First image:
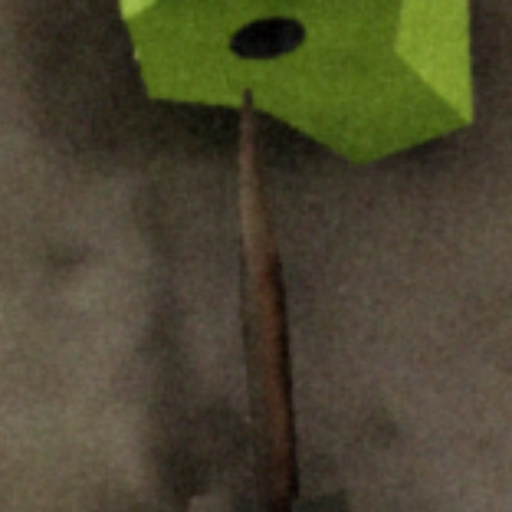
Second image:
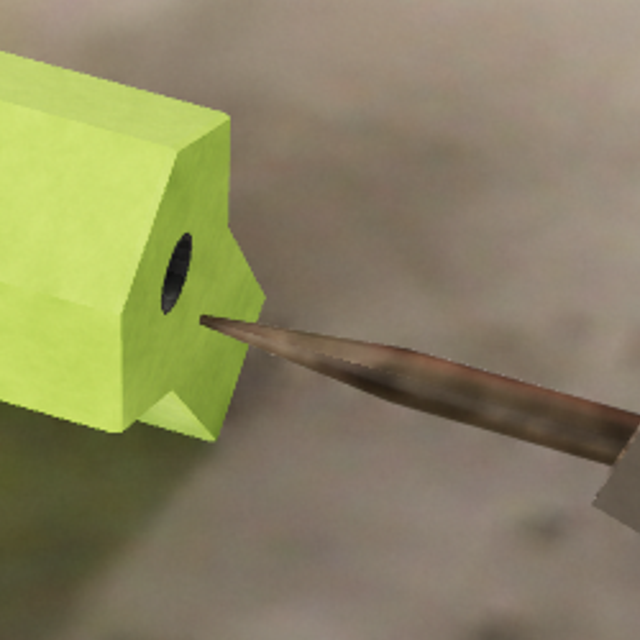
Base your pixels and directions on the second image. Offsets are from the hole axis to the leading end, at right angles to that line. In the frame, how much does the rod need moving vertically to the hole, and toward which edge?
2.9 mm, toward the top edge
